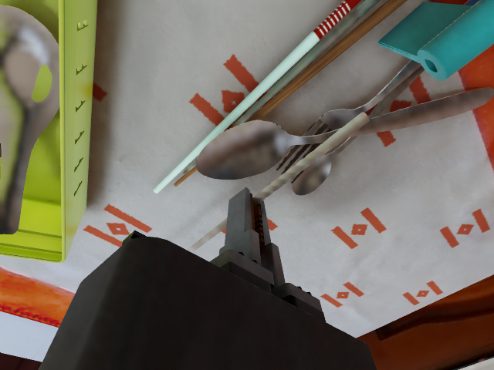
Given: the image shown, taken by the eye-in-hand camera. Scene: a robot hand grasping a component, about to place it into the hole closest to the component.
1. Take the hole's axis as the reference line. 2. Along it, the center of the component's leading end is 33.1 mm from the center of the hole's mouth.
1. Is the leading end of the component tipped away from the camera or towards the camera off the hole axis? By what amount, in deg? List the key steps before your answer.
If it were straight, the component would be seen about 84° from end-on
It's seen about 85° from end-on
Its back end leans 85 - 84 = 1° away from the camera, so its leading end points towards the camera
Answer: 1° towards

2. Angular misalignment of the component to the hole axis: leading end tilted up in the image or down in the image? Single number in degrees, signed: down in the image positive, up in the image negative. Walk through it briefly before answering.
Leading end at [367, 115]
50 mm back along its center line: [292, 172]
If it were straight, that would be at [292, 173]
The difference has a component of 1.1 px up in the image
At about 1.69 px/mm, that's 1.1 / 1.69 = 0.7 mm
Its back end leans asin(0.7 / 50) = 1° that way, so its leading end points down in the image
Answer: 1

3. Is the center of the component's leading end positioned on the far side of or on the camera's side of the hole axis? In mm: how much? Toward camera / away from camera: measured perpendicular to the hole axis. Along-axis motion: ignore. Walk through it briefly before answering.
Leading end at [367, 115], hole at [430, 65]
Gap along the axis ≈ 33.1 mm
Pushed straight in, it lands at [427, 68]
Its miss has a component of 3.9 px away from the camera
Scale that way ≈ 0.81 px/mm
Offset = 3.9 / 0.81 = 4.8 mm
Answer: 4.8 mm to the far side
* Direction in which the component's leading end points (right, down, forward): [0.72, -0.58, -0.37]
